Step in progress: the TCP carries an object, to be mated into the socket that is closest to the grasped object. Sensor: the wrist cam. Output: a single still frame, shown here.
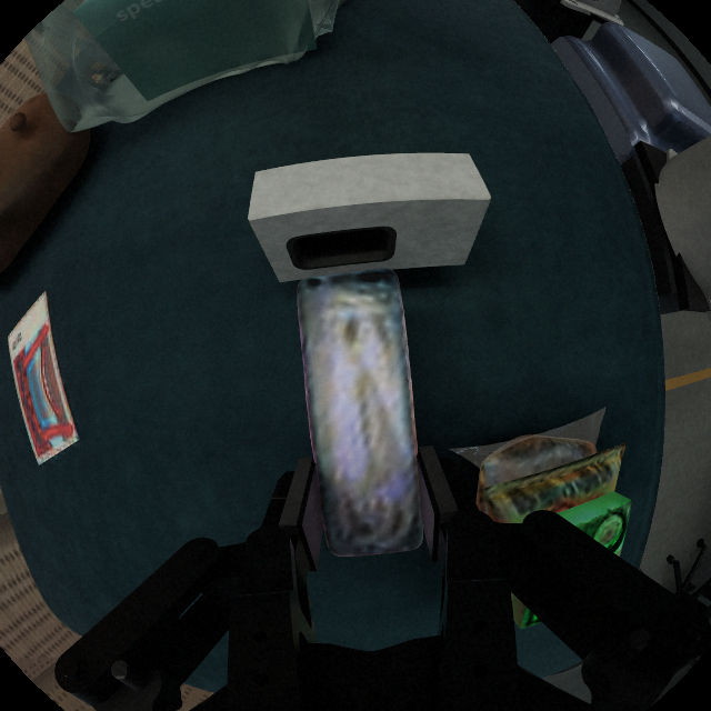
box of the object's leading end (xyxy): [297, 263, 392, 291]
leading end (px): (346, 278)
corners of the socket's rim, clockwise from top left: (290, 239), (390, 227), (388, 259), (300, 269)
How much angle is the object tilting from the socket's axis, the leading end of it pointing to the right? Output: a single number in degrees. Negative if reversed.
-1
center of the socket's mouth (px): (342, 249)
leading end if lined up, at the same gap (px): (344, 278)
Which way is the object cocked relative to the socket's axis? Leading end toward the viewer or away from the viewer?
toward
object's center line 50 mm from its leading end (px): (361, 409)
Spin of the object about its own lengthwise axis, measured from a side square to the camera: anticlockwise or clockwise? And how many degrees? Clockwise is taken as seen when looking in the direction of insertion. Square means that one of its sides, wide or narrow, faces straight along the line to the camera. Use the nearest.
anticlockwise, 3 degrees
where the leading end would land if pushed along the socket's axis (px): (343, 248)
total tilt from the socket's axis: 10 degrees
